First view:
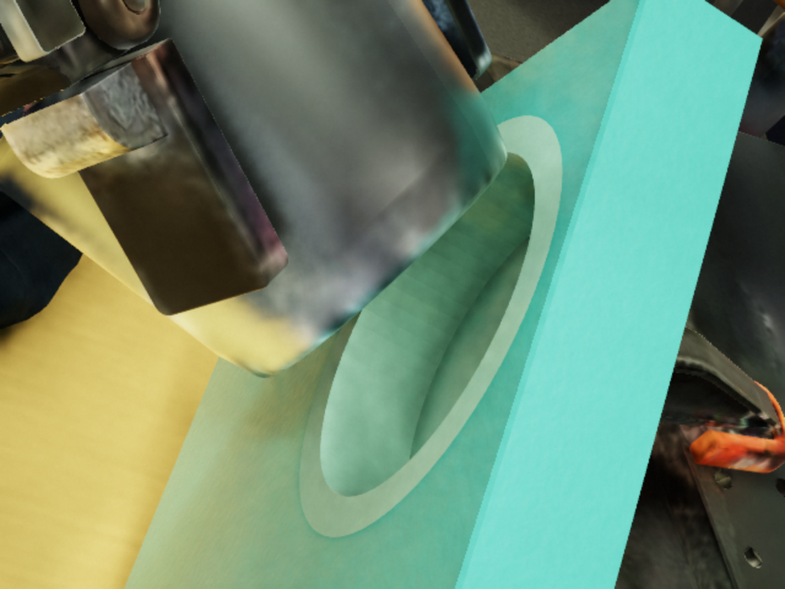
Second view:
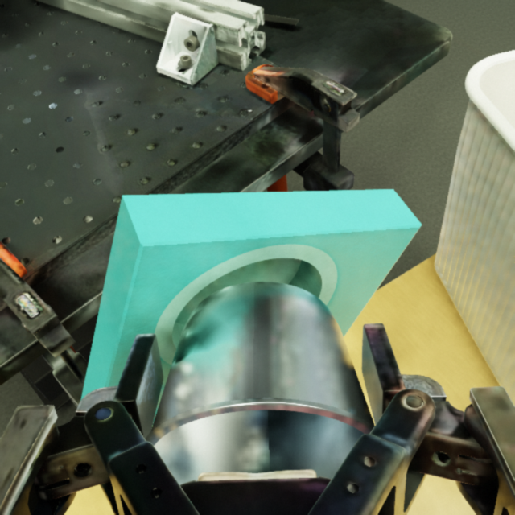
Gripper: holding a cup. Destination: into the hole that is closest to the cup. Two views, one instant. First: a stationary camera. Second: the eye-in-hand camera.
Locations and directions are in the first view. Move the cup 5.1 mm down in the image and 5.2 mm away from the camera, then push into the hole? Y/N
No. Swing the cup's rear end 19 deg down in the image and 13 deg towards the camera, pivoting on its leading end. Then make that move, and guide it straight in.
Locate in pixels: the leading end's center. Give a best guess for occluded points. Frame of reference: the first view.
[387, 269]
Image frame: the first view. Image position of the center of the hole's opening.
[421, 320]
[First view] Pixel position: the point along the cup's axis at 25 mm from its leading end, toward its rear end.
[287, 159]
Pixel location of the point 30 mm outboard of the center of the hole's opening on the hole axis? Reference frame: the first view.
[274, 241]
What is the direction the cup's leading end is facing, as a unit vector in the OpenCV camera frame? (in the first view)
[0.67, 0.73, 0.09]
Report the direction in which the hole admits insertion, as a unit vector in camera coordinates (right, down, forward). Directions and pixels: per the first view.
[0.84, 0.45, 0.31]
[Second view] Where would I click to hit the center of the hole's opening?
[249, 313]
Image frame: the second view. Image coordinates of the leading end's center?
[260, 326]
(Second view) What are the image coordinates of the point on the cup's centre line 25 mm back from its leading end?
[262, 381]
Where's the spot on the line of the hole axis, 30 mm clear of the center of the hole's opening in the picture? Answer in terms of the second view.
[279, 373]
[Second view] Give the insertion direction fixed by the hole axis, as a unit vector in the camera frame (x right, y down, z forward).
[-0.39, -0.72, 0.57]
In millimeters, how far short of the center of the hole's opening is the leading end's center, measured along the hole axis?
11.6 mm
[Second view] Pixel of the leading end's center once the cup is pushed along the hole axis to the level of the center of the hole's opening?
[249, 303]
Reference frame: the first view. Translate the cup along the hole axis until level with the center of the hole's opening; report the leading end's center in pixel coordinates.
[443, 299]
